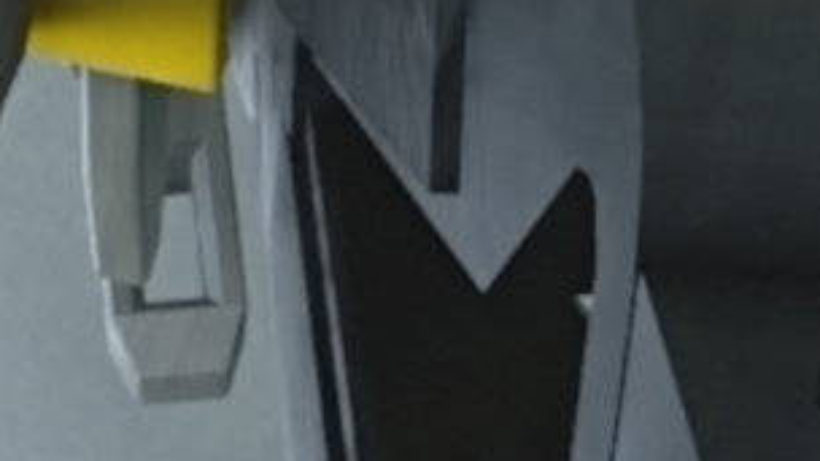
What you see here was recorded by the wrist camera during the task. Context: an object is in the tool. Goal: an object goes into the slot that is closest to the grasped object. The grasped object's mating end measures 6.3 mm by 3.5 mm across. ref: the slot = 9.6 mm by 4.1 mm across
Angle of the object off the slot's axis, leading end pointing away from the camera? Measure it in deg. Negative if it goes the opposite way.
-13
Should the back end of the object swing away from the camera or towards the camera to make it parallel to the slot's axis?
towards
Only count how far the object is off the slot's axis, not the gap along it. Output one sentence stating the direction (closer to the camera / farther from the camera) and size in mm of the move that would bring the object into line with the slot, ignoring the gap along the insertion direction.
Move it 3.6 mm farther from the camera.
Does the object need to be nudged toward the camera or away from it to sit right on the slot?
Away from it
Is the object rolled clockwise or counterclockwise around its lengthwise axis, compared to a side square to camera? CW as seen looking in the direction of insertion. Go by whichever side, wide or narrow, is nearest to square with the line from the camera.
clockwise
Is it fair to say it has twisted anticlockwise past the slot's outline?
No
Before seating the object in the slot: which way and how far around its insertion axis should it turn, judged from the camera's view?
counterclockwise 19°
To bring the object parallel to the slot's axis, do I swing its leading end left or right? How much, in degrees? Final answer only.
1° right
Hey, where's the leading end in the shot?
(128, 258)
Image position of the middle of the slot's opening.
(169, 224)
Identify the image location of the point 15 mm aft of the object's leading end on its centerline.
(128, 125)
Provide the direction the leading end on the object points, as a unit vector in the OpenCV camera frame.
[0.01, 0.65, 0.76]
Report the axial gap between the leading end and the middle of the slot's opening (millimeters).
4.0
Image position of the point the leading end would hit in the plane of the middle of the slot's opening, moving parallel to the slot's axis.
(128, 278)
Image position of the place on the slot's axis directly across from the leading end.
(169, 204)
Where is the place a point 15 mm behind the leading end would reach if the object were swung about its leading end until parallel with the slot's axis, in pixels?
(125, 176)
